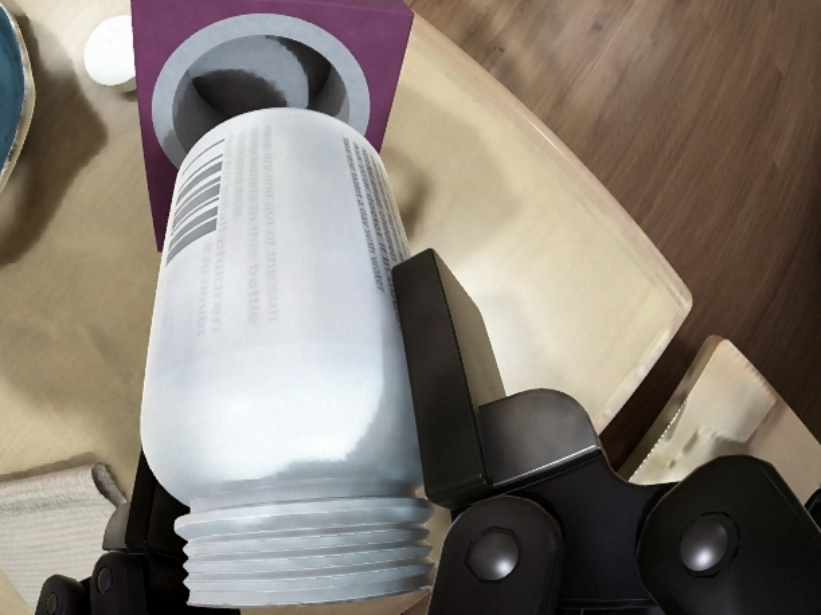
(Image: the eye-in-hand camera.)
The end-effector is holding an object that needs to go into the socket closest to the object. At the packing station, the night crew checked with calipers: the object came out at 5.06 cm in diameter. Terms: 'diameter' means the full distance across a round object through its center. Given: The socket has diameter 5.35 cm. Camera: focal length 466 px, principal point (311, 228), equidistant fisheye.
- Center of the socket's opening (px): (261, 117)
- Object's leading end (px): (281, 192)
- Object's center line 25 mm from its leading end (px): (286, 273)
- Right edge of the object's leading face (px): (381, 187)
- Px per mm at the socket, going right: 3.3
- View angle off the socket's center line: 31.4°
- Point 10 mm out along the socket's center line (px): (261, 136)
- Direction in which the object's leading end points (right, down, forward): [-0.08, -0.71, 0.69]
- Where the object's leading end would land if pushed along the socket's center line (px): (275, 117)
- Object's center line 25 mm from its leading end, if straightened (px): (288, 272)
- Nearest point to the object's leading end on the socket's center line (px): (263, 193)
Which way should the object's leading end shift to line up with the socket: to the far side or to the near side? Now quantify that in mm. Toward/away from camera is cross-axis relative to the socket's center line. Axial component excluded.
0.1 mm to the near side
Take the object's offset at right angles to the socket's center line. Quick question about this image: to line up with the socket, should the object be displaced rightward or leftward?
It should be displaced leftward.
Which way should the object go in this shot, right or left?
It should go left.
